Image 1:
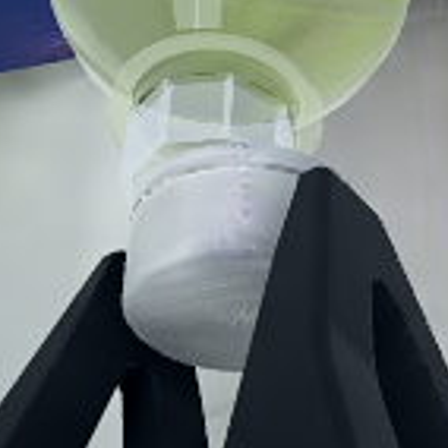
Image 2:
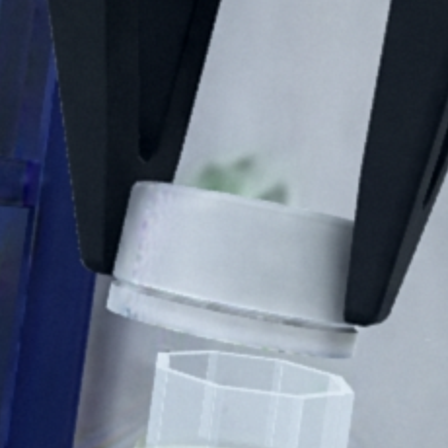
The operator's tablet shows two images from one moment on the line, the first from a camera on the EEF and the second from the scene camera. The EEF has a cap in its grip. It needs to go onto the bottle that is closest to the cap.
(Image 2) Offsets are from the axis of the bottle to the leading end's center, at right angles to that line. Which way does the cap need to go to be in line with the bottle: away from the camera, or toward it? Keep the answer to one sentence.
It needs to go toward the camera.
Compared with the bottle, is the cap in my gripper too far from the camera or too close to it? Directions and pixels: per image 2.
It's too far from the camera.
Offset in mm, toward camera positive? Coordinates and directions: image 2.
-4.1 mm
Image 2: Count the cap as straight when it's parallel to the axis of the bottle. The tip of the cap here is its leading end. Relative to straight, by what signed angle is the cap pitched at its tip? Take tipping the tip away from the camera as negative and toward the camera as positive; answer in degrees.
+3°
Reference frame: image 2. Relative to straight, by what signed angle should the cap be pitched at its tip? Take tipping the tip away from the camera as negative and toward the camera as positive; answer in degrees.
-3°
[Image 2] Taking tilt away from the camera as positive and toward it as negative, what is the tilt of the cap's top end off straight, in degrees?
+3°
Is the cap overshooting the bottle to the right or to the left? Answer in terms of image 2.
left
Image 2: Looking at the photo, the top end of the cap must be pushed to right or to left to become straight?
left
